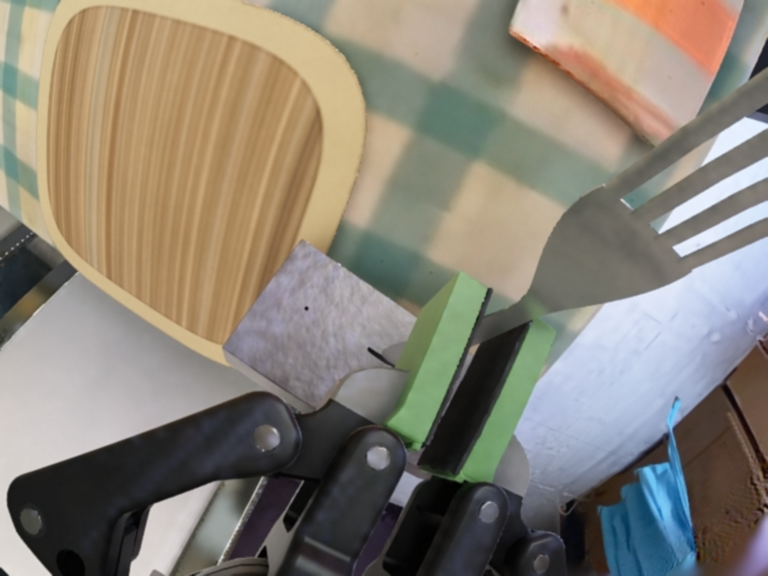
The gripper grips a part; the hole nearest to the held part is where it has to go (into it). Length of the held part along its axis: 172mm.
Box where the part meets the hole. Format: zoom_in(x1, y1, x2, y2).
zoom_in(340, 320, 440, 420)
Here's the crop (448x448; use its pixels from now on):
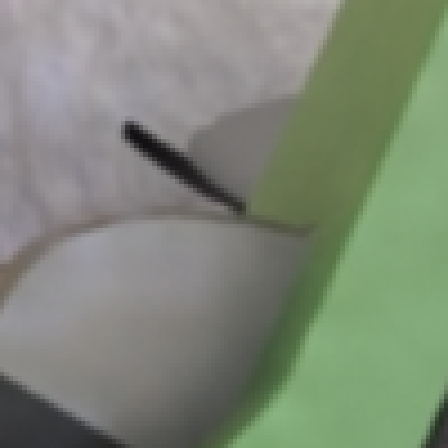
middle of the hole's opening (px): (189, 173)
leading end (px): (228, 190)
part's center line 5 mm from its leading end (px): (243, 184)
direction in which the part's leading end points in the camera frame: [-0.26, 0.30, 0.92]
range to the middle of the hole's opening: 17.9 cm
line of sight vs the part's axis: 17.4 deg
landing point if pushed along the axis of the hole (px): (218, 195)
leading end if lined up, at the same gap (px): (200, 168)
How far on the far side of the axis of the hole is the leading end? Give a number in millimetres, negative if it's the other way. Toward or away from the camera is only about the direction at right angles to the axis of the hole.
1.9
